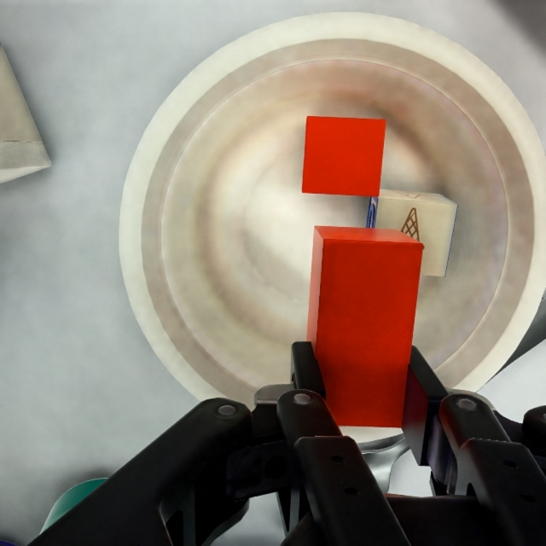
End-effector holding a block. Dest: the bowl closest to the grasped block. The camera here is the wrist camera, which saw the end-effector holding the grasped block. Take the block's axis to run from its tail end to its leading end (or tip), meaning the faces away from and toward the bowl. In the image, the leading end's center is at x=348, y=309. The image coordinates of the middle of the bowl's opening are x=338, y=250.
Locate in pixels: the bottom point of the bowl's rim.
x=333, y=428

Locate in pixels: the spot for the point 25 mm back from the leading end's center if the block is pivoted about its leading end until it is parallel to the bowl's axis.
x=362, y=333

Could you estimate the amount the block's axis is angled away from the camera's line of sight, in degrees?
19.6°

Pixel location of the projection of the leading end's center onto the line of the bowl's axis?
x=340, y=253

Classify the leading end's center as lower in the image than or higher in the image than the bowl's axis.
lower

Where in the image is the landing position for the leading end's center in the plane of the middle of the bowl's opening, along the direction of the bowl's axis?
x=346, y=304

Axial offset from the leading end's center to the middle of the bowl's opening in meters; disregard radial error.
Hard to tell when looking along the axis: probably 0.0000 to 0.0190 m. A side view would help.

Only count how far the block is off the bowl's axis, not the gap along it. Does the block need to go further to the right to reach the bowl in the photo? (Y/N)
N

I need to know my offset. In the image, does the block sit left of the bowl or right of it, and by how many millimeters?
Right of it, 3.5 mm
